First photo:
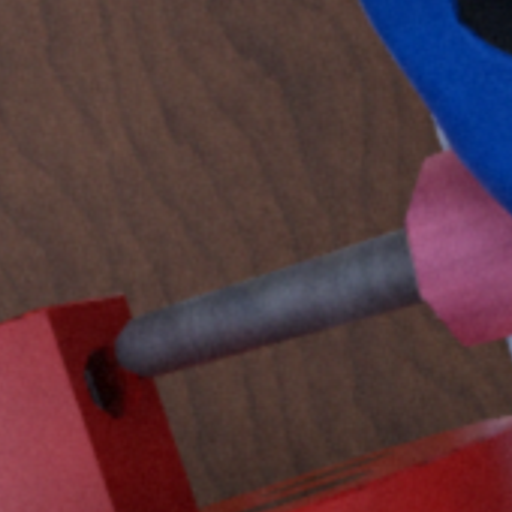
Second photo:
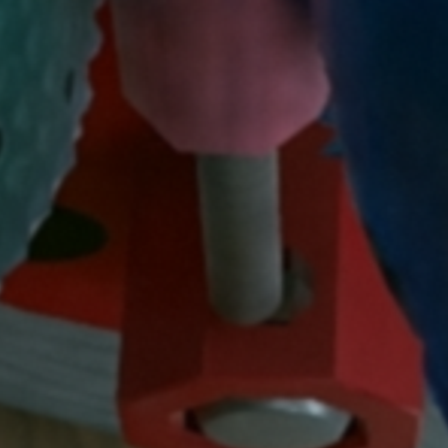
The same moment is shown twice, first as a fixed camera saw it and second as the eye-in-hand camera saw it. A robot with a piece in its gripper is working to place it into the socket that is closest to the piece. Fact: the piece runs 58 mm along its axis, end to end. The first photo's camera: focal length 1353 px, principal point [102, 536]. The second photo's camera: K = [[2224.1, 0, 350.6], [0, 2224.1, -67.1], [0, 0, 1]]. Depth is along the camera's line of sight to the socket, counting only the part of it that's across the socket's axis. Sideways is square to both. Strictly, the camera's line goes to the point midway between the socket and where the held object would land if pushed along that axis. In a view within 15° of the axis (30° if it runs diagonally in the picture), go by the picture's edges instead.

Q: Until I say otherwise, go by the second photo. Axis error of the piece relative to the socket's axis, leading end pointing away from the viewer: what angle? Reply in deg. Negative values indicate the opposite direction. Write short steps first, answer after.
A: Leading end at [246, 305]
30 mm back along its center line: [231, 72]
If it were straight, that would be at [238, 117]
The difference has a component of 46.3 px away from the viewer
At about 15.39 px/mm, that's 46.3 / 15.39 = 3.0 mm
Its rear end leans asin(3.0 / 30) = 6° that way, so its leading end points toward the viewer
Answer: -6

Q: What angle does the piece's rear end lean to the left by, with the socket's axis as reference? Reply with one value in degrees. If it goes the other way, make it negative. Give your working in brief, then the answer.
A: Leading end at [246, 305]
30 mm back along its center line: [231, 72]
If it were straight, that would be at [238, 117]
The difference has a component of 6.2 px to the left
At about 17.16 px/mm, that's 6.2 / 17.16 = 0.4 mm
Its rear end leans asin(0.4 / 30) = 1° that way, so its leading end points to the right
Answer: 1

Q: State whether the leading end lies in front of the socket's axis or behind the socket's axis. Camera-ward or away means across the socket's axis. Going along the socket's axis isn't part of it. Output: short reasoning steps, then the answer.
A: The second photo: leading end at [246, 305], socket at [272, 284]
The first photo: leading end at [127, 352], socket at [113, 381]
Let g be the gap along the axis, d the offset away from the second photo's camera, and s the offset to the right in the second photo
s ≈ -1.9 mm
In the second photo it looks -1.4 mm out along the axis: 0.37 g + 0.93 d + 0.01 s = -1.4
In the first photo it looks 2.0 mm out along the axis: 0.71 g - 0.03 d - 0.7 s = 2.0
Solving: g = 0.9 mm, d = -1.8 mm
Answer: In front

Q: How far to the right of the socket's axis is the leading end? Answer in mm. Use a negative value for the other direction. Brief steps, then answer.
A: Leading end at [246, 305], socket at [272, 284]
Gap along the axis ≈ 0.9 mm
Pushed straight in, it lands at [246, 310]
Its miss has a component of 26.5 px to the left
Scale that way ≈ 14.27 px/mm
Offset = 26.5 / 14.27 = 1.9 mm
Answer: -1.9
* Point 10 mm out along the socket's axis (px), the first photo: [200, 343]
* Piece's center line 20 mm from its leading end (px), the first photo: [328, 291]
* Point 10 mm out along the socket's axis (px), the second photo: [271, 229]
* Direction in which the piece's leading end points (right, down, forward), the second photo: [-0.01, 0.59, 0.81]
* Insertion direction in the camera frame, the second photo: [-0.02, 0.51, 0.86]
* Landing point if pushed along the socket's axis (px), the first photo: [120, 355]

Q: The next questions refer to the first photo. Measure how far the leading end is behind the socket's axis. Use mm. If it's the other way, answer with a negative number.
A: 1.9

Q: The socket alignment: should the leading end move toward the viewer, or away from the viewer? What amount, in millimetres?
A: Toward, 1.9 mm
